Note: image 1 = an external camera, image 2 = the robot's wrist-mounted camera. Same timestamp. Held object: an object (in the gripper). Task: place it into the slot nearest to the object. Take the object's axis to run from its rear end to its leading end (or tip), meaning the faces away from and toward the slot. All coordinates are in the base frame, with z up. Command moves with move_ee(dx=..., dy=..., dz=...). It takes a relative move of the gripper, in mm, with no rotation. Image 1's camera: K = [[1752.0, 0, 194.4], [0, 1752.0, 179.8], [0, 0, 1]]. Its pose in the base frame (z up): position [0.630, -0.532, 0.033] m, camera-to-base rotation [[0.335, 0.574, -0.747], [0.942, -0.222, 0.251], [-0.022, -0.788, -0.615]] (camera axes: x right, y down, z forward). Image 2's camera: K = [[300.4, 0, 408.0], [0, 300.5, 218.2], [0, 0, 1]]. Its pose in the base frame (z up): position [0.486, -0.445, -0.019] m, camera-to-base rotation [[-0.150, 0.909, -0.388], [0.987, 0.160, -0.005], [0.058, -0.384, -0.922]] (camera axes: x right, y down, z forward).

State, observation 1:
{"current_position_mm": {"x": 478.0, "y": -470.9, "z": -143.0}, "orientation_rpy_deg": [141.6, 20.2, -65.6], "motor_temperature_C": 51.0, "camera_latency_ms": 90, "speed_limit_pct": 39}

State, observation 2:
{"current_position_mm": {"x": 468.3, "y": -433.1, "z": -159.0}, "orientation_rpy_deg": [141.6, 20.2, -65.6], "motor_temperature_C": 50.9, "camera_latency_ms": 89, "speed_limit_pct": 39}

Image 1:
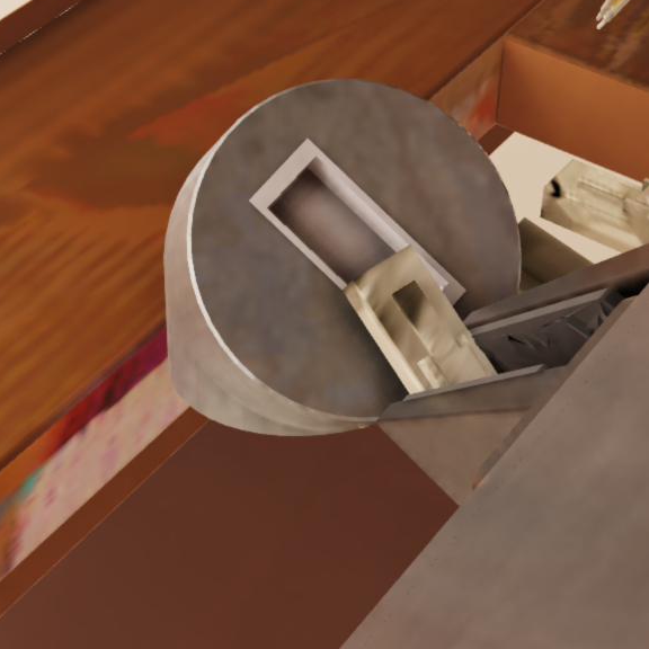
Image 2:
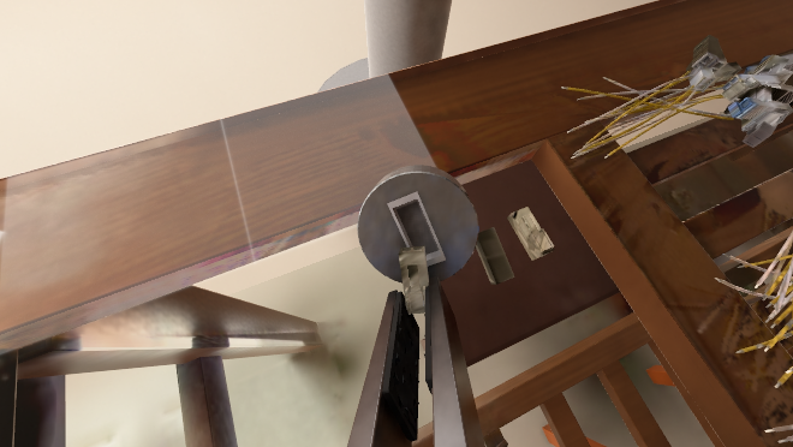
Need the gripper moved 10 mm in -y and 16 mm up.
move_ee(dx=0.0, dy=-10.0, dz=16.0)

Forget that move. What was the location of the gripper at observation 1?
{"x": 478.0, "y": -470.9, "z": -143.0}

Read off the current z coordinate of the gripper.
-159.0
